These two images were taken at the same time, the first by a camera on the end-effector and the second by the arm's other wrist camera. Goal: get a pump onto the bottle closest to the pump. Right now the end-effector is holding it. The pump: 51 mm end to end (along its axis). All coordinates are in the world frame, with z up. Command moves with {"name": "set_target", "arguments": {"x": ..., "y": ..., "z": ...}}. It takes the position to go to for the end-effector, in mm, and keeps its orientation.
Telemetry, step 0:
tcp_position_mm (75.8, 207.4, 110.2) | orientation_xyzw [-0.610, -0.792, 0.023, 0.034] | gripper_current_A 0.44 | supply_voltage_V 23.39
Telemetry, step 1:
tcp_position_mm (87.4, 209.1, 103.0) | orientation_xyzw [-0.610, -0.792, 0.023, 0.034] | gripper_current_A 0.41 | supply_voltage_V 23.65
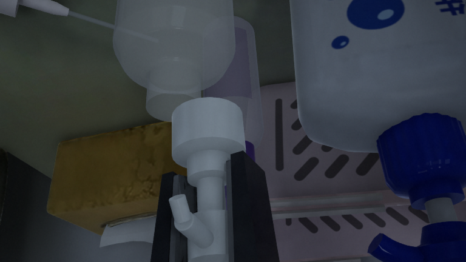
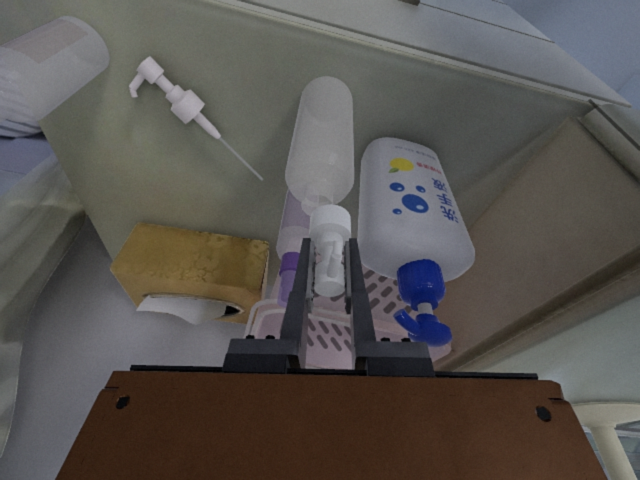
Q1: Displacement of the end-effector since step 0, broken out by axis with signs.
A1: (11.6, 1.7, -7.2)
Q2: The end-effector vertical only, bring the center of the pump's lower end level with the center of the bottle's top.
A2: {"name": "set_target", "arguments": {"x": 87.4, "y": 209.1, "z": 88.4}}
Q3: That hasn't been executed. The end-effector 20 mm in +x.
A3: {"name": "set_target", "arguments": {"x": 107.4, "y": 209.1, "z": 103.0}}
